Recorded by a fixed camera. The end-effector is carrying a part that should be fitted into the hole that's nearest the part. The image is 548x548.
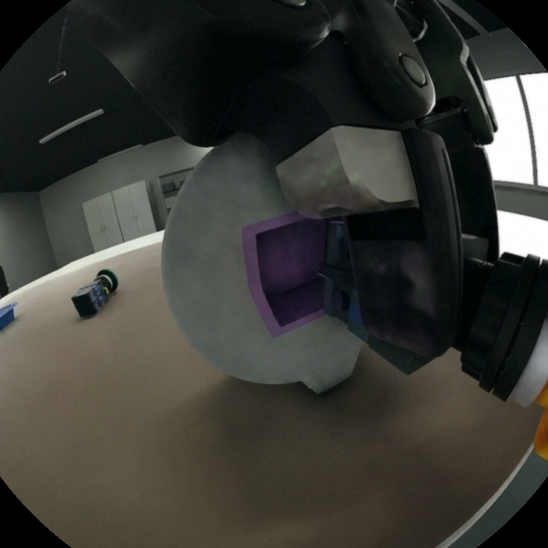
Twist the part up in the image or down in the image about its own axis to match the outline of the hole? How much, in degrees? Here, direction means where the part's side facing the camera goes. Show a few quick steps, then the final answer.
Across its leading end, its midline runs from [354, 300] to [361, 222]
Matched to the hole, that would run from [361, 297] to [353, 223]
So it's rolled about 15° up in the image
Answer: down, 15°
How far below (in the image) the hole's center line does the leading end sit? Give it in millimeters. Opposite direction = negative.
-5.7
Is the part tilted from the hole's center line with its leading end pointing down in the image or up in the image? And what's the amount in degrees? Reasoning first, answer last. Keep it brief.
Leading end at [358, 262]
50 mm back along its center line: [499, 318]
If it were straight, that would be at [499, 319]
The difference has a component of 1.8 px up in the image
At about 4.73 px/mm, that's 1.8 / 4.73 = 0.4 mm
Its rear end leans asin(0.4 / 50) = 0° that way
Answer: 0°
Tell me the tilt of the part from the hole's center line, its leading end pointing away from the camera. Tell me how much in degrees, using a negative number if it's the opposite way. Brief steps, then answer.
Leading end at [358, 262]
50 mm back along its center line: [499, 318]
If it were straight, that would be at [499, 319]
The difference has a component of 0.1 px away from the camera
At about 0.71 px/mm, that's 0.1 / 0.71 = 0.1 mm
Its rear end leans asin(0.1 / 50) = 0° that way
Answer: 0
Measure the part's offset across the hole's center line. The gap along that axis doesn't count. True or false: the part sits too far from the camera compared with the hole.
True
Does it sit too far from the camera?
Yes.
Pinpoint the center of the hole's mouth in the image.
[319, 265]
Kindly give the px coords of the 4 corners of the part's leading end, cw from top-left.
[318, 221], [394, 223], [386, 293], [313, 308]
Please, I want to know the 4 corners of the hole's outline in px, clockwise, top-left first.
[247, 236], [359, 204], [367, 286], [274, 330]
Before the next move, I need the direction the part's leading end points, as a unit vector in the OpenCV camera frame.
[-0.37, -0.26, 0.89]
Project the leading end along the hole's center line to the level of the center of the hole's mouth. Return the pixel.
[356, 261]
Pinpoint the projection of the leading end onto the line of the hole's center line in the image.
[321, 266]
